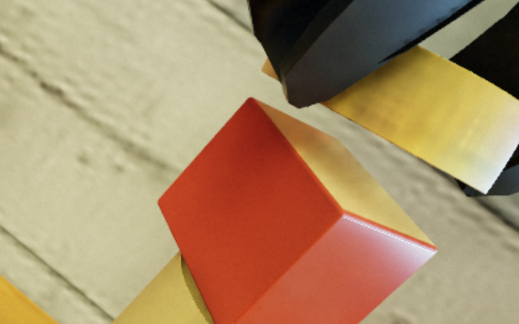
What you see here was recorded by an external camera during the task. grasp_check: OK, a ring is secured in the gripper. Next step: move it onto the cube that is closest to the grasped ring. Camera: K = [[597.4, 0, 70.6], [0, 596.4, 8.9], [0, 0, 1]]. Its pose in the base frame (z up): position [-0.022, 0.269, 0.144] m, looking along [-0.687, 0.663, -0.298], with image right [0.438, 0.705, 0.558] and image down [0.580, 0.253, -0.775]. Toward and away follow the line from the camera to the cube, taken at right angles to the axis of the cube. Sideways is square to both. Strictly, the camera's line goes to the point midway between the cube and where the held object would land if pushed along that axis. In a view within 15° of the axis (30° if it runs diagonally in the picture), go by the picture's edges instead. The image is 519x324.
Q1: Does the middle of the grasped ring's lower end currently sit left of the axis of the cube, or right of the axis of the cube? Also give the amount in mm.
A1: left, 2.1 mm
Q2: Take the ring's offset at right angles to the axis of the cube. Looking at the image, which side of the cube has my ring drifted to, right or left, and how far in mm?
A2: Left, 2.1 mm
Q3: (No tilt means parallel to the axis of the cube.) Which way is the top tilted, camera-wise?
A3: Away from the camera.
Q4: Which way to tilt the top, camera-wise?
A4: Toward the camera.
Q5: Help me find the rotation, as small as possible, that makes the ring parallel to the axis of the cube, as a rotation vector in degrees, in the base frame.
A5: [4, 15, 0]
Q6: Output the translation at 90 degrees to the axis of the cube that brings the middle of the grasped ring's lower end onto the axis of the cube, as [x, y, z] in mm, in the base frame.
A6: [2.3, -0.3, 0.0]
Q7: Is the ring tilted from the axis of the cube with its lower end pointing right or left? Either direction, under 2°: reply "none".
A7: right
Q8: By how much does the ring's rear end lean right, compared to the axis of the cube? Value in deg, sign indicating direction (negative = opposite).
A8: -13
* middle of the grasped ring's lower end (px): [363, 127]
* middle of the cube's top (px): [340, 168]
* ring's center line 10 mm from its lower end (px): [391, 79]
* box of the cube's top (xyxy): [248, 93, 442, 251]
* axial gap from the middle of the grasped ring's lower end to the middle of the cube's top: 8.3 mm
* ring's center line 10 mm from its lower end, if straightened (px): [402, 87]
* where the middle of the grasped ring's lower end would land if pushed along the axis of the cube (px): [331, 159]
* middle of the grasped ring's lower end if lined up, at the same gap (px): [372, 136]
